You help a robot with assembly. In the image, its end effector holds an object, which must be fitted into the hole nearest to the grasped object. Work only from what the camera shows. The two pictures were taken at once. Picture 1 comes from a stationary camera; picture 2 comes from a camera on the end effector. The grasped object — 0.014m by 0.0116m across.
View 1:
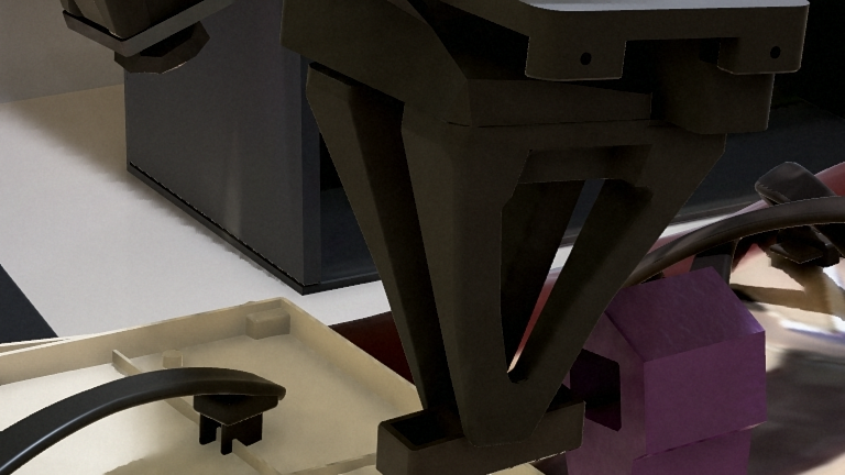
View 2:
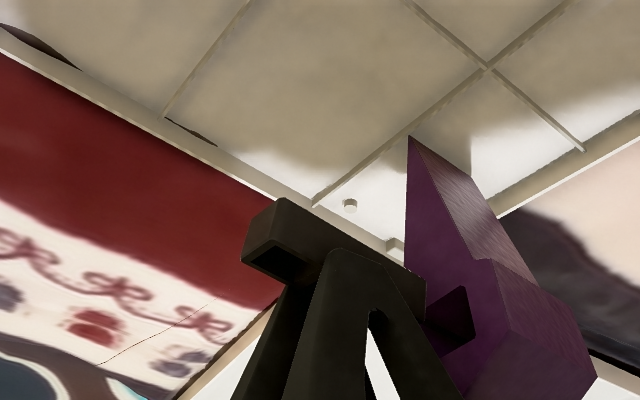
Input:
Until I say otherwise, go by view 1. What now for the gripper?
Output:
Roll the object 12 degrees anticlockwise, as seen from its tail end. Move the object 3 mm toward the top of the picture. Then push it straight in.
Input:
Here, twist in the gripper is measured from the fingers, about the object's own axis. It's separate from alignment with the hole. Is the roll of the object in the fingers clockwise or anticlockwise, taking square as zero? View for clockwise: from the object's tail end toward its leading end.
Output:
Clockwise
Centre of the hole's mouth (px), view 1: [594, 387]
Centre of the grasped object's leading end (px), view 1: [567, 410]
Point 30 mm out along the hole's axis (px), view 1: [479, 418]
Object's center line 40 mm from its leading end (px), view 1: [408, 457]
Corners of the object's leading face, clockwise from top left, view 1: [550, 372], [588, 401], [584, 449], [546, 419]
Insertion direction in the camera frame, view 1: [0.83, -0.19, 0.52]
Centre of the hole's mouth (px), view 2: [442, 325]
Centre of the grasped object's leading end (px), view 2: [407, 308]
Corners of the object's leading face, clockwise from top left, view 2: [390, 296], [429, 279], [427, 322], [386, 337]
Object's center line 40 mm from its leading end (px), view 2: [274, 235]
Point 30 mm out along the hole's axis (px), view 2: [348, 278]
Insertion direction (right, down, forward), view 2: [0.79, 0.45, 0.41]
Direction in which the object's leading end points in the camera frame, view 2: [0.78, 0.48, 0.40]
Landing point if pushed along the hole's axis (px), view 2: [434, 321]
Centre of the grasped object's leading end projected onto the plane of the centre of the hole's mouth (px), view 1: [602, 401]
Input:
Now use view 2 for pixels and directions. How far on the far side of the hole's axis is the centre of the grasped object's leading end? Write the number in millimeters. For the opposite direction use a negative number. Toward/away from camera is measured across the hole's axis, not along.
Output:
3
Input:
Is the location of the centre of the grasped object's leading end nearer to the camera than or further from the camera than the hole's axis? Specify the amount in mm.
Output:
Further, 3 mm
